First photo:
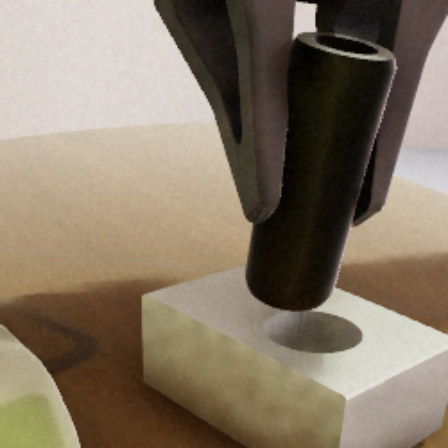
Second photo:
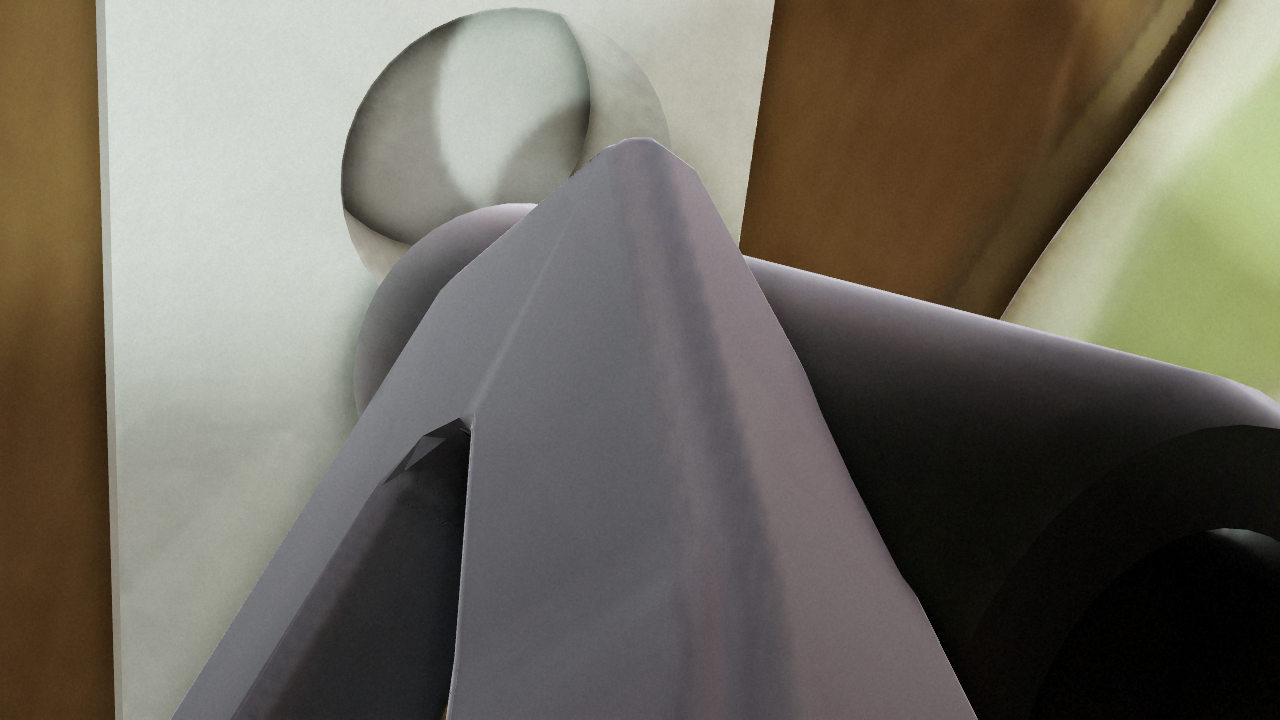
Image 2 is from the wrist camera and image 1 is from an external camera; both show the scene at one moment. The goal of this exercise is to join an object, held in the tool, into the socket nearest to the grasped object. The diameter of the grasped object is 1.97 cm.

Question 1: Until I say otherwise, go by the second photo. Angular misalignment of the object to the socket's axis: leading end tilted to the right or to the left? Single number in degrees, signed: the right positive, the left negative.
-7
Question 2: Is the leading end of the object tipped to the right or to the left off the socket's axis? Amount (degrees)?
Left, 7°
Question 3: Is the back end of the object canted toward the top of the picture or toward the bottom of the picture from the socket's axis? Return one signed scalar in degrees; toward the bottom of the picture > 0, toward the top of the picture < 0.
-11
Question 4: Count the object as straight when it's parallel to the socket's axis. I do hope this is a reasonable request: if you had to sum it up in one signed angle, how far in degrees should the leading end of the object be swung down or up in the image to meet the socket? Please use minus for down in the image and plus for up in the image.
+11°
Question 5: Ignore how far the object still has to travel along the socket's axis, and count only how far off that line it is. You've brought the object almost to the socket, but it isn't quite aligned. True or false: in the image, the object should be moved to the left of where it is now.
False
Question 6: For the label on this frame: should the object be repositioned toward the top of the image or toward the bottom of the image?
Top
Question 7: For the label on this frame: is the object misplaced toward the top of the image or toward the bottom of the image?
Bottom
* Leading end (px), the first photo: [288, 286]
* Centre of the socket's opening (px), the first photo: [313, 330]
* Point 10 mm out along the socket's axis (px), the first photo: [318, 286]
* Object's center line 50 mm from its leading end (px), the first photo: [340, 66]
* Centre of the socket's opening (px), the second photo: [512, 179]
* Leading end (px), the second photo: [503, 361]
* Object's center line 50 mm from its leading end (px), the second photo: [1078, 675]
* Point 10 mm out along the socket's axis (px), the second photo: [556, 229]
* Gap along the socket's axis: 7 mm
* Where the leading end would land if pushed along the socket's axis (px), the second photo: [478, 322]
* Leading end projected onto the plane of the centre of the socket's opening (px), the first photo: [285, 314]
